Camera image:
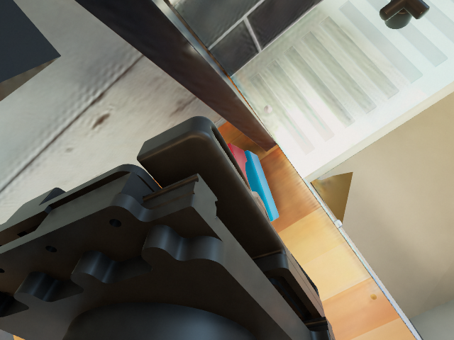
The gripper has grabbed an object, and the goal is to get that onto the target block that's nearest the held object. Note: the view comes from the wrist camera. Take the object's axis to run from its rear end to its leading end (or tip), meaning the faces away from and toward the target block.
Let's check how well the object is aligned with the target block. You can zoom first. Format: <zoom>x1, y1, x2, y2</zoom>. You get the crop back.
<zoom>170, 100, 320, 250</zoom>
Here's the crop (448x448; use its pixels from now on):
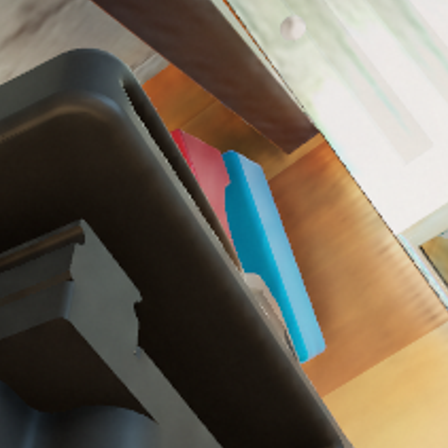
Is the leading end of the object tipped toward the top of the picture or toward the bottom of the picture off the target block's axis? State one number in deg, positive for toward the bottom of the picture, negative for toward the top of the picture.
1
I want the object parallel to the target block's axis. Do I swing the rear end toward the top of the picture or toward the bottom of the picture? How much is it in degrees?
1° down
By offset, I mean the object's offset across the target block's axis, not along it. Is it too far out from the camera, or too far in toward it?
Too far out from the camera, 2 mm.
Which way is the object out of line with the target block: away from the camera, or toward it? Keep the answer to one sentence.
It is out of line away from the camera.
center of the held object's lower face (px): [205, 279]
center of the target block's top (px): [216, 270]
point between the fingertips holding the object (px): [196, 314]
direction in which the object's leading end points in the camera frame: [0.38, 0.10, 0.92]
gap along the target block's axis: 0.002 m
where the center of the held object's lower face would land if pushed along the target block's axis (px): [208, 279]
